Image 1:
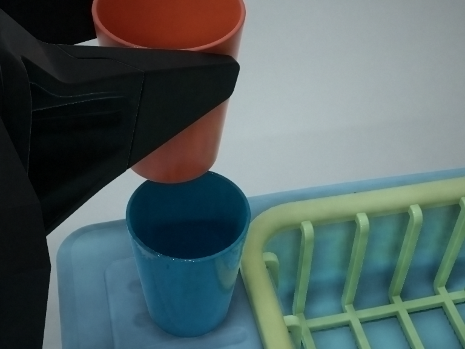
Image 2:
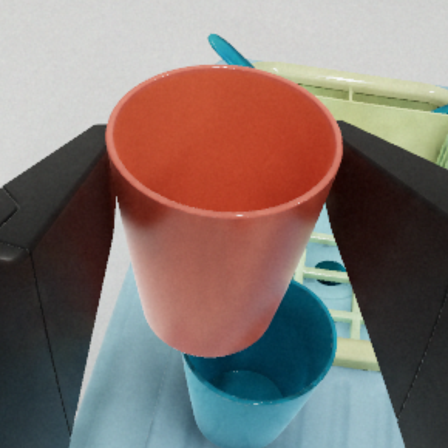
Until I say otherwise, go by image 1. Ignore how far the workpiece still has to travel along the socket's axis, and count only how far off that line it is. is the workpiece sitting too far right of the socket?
no
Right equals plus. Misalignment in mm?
-5.4 mm
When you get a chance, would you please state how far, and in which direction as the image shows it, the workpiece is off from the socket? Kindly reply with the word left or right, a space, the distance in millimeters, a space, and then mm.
left 5.4 mm
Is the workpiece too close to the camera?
No.
